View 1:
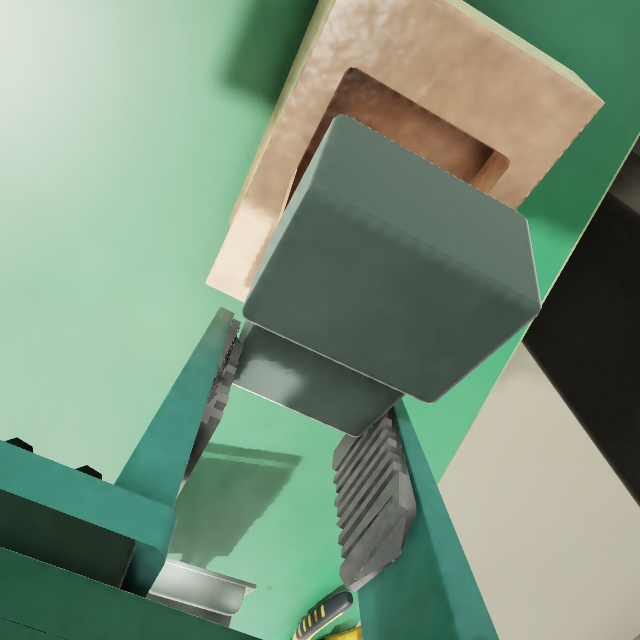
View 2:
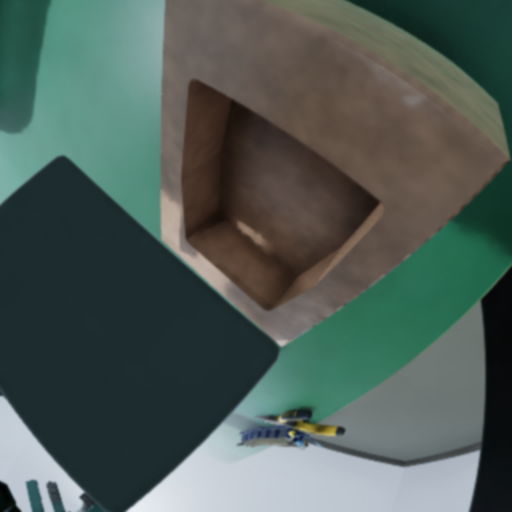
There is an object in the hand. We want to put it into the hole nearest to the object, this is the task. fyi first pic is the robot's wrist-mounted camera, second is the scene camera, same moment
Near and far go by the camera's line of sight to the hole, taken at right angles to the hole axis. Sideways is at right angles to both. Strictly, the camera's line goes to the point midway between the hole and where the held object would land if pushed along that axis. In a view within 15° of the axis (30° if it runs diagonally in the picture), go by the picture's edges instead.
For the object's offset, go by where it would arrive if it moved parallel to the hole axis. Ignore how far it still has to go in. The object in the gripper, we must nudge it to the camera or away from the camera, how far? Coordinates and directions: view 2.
Away from the camera, 1 mm.
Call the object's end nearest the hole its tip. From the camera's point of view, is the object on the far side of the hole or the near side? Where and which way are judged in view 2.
The near side
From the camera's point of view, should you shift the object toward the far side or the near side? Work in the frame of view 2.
The far side
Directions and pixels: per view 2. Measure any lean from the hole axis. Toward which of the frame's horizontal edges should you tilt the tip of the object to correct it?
Toward the bottom edge
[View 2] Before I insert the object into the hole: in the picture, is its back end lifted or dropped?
Dropped
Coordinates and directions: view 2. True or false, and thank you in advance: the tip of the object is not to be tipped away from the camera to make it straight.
False
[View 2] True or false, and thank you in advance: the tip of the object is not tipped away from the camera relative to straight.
True
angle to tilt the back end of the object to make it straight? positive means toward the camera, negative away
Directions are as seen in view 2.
+6.9°
